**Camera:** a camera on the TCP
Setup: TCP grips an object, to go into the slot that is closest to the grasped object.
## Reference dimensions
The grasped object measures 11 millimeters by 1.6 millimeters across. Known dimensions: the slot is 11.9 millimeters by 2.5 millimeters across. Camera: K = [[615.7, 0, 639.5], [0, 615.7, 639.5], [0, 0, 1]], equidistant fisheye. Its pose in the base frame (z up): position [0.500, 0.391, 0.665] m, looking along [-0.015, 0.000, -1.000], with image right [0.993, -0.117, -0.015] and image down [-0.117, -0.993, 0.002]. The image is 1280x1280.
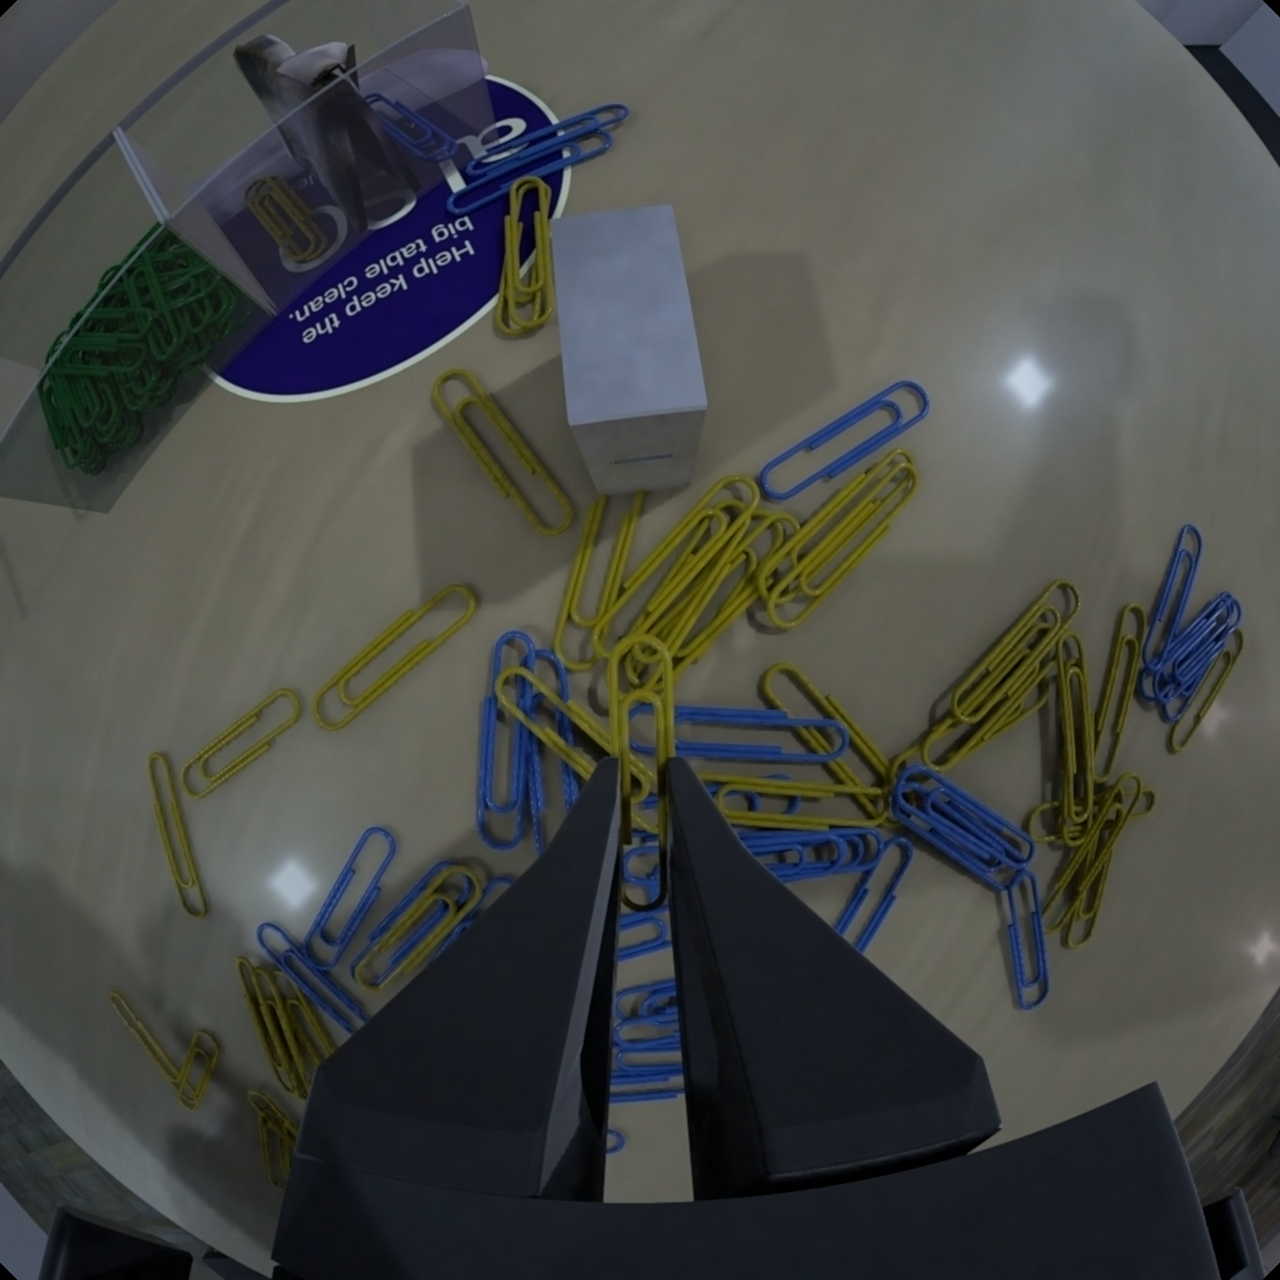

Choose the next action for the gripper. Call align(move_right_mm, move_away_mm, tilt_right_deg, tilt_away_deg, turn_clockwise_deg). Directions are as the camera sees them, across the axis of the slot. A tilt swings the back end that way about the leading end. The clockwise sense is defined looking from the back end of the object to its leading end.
align(4.1, 4.1, 5, 1, 3)

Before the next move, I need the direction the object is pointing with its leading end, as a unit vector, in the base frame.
[0.09, 1.00, -0.01]

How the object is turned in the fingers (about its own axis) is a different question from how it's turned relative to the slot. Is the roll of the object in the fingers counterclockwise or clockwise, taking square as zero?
Counterclockwise

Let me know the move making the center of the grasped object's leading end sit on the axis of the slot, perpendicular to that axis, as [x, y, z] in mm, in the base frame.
[4.1, 0.0, -4.1]

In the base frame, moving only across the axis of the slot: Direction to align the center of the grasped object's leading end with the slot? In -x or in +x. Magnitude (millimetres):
+x, 4.1 mm

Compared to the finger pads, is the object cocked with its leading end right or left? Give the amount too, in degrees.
Left, 1°
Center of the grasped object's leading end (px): (639, 633)
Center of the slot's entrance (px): (641, 459)
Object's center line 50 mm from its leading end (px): (647, 910)
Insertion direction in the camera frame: [-0.12, -0.99, 0.00]
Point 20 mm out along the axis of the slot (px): (654, 566)
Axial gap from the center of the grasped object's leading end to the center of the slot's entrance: 31.5 mm
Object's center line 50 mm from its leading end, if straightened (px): (671, 907)
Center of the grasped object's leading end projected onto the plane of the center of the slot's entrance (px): (618, 455)
